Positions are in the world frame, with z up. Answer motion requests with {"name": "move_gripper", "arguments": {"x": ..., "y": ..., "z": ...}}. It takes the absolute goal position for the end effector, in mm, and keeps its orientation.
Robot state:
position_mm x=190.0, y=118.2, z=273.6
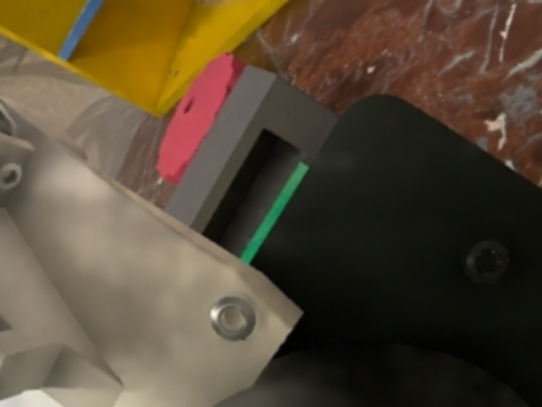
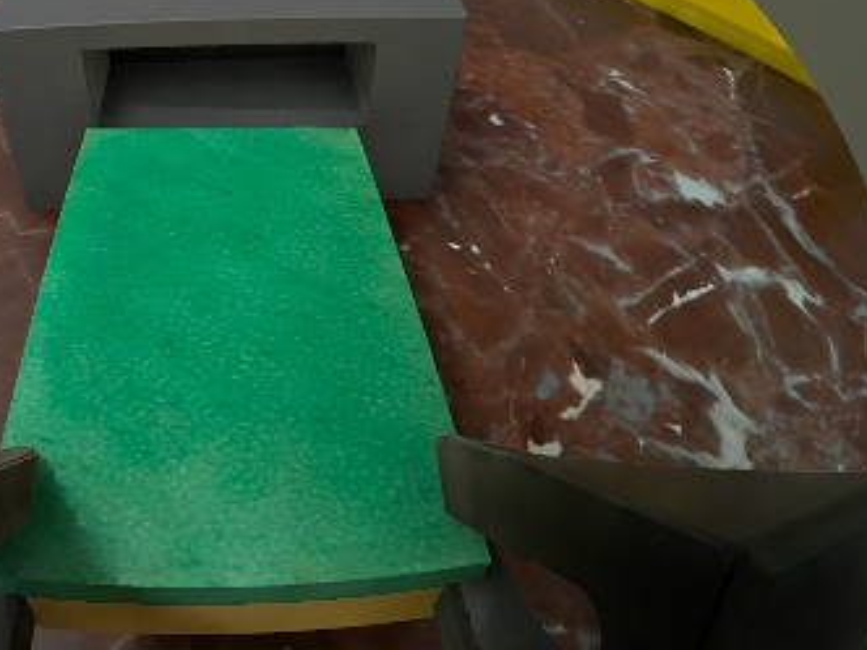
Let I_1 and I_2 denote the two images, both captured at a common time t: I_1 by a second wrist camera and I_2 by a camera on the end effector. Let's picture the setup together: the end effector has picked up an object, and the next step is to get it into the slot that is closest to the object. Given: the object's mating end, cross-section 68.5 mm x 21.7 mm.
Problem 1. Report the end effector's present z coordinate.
273.6 mm
